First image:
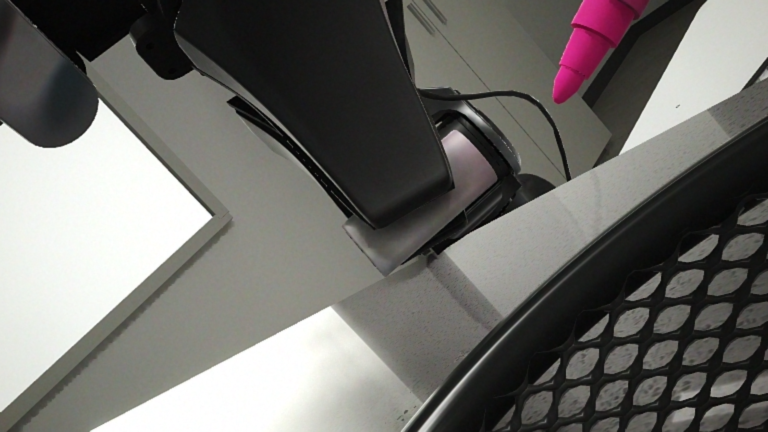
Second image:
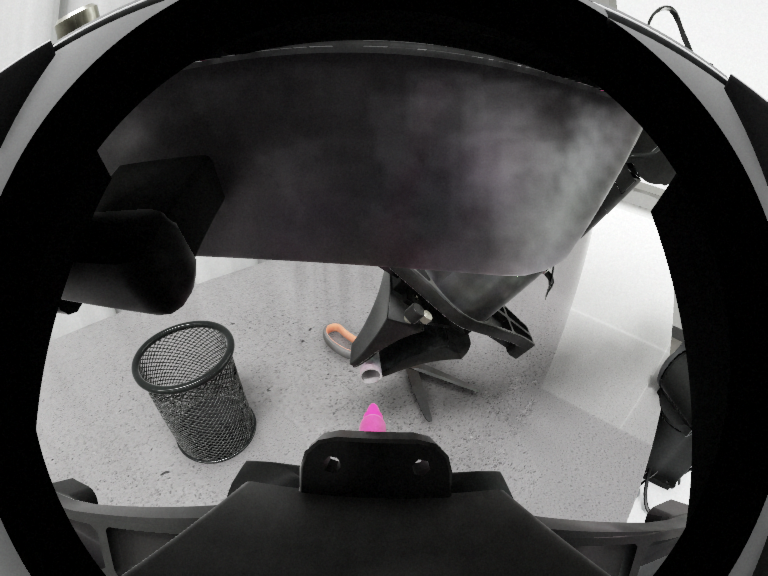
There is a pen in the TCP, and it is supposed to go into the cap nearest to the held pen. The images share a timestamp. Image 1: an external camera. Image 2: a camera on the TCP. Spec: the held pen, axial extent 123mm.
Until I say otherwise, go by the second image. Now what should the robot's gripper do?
Tilt the pen's tail end 4 deg to the right and 23 deg further from the camera, pivoting on its leading end. Shift the pen 2.9 mm nearer to the camera. Then push it straight in.
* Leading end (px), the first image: [556, 103]
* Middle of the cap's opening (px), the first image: [474, 156]
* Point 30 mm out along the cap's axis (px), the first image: [573, 71]
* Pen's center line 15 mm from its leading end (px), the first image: [588, 44]
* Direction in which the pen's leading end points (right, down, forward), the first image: [-0.47, 0.88, 0.09]
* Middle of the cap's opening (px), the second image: [370, 376]
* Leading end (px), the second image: [373, 404]
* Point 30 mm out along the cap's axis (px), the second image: [374, 410]
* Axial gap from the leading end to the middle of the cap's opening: 22.3 mm
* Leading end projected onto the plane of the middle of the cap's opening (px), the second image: [370, 379]
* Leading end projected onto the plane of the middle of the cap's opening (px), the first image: [483, 165]
